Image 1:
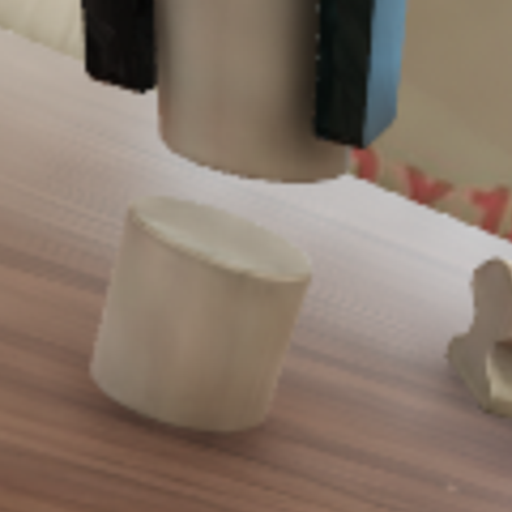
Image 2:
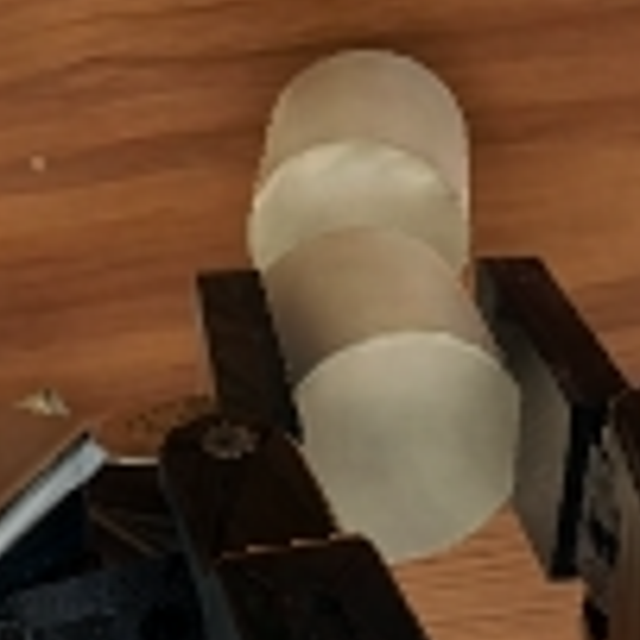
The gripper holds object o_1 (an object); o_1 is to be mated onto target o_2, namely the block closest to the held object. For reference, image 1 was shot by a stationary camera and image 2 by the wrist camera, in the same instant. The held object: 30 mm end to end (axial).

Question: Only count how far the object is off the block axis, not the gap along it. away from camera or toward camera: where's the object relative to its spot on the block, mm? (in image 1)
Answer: away from camera, 5 mm
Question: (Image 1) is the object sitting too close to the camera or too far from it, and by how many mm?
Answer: too far from the camera, 5 mm
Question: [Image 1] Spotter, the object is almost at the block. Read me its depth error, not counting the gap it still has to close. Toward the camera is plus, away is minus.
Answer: -5 mm
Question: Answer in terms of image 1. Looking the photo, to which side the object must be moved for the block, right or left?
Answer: Left
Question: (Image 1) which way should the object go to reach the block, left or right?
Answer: left
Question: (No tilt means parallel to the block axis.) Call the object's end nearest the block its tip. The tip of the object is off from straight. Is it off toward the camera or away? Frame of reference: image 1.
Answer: away
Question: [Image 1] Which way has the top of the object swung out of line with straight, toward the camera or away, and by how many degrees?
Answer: Toward the camera, 6°
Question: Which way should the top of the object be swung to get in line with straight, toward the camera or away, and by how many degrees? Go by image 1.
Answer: Away from the camera, 6°
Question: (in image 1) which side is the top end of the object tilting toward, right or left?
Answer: left
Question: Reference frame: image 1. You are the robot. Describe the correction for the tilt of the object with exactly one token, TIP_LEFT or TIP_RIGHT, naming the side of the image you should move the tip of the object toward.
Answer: TIP_LEFT
